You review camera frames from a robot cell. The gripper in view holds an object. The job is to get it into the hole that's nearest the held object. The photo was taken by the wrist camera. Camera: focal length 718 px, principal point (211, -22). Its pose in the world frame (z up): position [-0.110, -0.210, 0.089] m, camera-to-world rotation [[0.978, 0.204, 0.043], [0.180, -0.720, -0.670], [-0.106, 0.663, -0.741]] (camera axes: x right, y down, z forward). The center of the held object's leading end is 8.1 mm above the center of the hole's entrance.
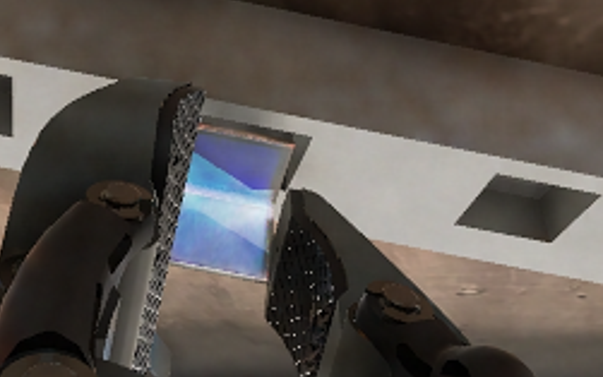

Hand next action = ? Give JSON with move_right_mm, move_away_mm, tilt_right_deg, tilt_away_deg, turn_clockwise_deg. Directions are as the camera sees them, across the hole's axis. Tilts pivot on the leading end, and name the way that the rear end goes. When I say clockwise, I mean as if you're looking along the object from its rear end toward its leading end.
{"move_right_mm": 2.8, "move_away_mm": 7.6, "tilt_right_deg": -1, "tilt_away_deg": 13, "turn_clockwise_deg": 1}
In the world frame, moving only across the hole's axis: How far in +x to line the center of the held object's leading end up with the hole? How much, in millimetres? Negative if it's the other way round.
3.9
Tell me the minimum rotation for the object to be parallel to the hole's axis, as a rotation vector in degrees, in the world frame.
[13, 1, 0]
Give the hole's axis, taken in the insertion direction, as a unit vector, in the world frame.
[0.00, 0.00, -1.00]
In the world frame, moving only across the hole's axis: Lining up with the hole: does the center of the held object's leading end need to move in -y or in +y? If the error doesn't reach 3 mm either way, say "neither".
-y
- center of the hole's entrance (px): (246, 155)
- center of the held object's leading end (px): (232, 165)
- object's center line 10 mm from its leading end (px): (229, 202)
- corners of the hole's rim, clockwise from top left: (202, 114), (312, 136), (286, 191), (185, 171)
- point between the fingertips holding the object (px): (223, 201)
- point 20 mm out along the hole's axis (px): (239, 239)
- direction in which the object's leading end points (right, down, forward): [0.08, -0.48, 0.87]
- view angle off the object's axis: 43.3 degrees
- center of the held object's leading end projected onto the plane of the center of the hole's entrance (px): (235, 133)
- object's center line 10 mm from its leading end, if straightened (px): (228, 209)
